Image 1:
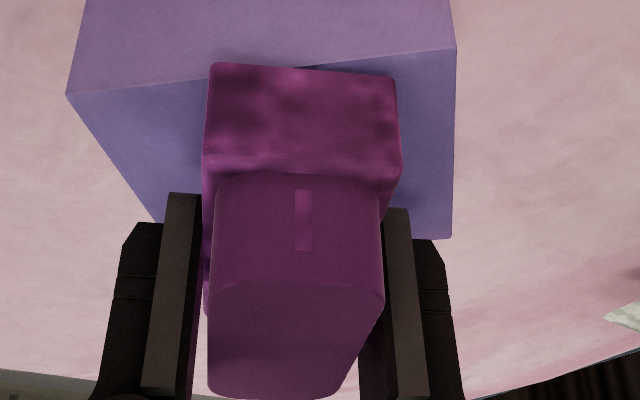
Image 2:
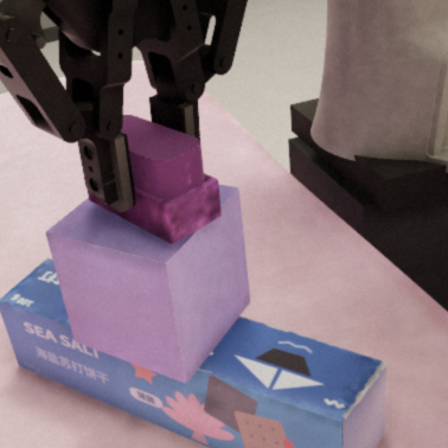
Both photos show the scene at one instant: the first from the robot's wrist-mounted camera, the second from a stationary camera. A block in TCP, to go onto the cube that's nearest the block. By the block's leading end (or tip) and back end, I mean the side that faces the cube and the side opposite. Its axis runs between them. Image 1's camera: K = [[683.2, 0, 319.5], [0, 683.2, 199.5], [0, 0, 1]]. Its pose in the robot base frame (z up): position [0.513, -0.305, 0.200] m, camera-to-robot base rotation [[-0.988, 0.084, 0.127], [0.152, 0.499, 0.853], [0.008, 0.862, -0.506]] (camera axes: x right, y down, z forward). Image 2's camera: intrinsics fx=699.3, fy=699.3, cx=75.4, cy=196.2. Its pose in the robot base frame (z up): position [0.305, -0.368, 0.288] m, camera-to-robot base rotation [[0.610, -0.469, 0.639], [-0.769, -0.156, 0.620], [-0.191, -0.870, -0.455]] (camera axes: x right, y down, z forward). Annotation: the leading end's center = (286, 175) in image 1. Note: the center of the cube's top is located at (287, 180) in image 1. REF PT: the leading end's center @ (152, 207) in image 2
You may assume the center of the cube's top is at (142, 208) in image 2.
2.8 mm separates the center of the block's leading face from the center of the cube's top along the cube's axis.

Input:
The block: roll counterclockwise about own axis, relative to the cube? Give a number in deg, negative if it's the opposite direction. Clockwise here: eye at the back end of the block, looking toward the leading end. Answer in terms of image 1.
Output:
-17
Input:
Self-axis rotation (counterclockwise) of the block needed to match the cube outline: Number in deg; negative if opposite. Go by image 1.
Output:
17
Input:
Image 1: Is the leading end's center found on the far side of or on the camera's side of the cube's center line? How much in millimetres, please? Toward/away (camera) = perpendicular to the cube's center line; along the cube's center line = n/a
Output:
7 mm to the camera's side
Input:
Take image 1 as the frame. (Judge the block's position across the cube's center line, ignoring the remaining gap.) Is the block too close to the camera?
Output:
Yes.
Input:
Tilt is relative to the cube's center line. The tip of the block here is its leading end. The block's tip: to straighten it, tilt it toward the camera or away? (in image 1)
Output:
Toward, by 2°.
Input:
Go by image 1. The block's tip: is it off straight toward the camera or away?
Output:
Away, by 2°.
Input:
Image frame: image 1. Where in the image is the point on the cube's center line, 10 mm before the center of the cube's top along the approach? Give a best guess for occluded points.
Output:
(286, 221)
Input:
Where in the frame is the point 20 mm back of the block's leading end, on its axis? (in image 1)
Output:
(285, 264)
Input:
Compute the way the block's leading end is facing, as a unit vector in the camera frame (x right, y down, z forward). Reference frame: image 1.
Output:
[-0.01, -0.85, 0.53]
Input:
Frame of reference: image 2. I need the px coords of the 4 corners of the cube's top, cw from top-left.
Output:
(42, 231), (124, 167), (242, 186), (166, 262)
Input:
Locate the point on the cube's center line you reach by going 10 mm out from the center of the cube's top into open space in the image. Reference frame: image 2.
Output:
(139, 190)
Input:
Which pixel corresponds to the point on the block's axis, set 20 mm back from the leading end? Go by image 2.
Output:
(146, 169)
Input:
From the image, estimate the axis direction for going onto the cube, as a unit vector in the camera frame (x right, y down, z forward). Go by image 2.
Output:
[0.19, 0.87, 0.46]
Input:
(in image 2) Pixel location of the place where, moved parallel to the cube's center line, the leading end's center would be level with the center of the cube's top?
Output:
(152, 212)
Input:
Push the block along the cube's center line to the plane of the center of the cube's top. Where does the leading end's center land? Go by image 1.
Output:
(286, 163)
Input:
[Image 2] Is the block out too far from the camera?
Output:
No
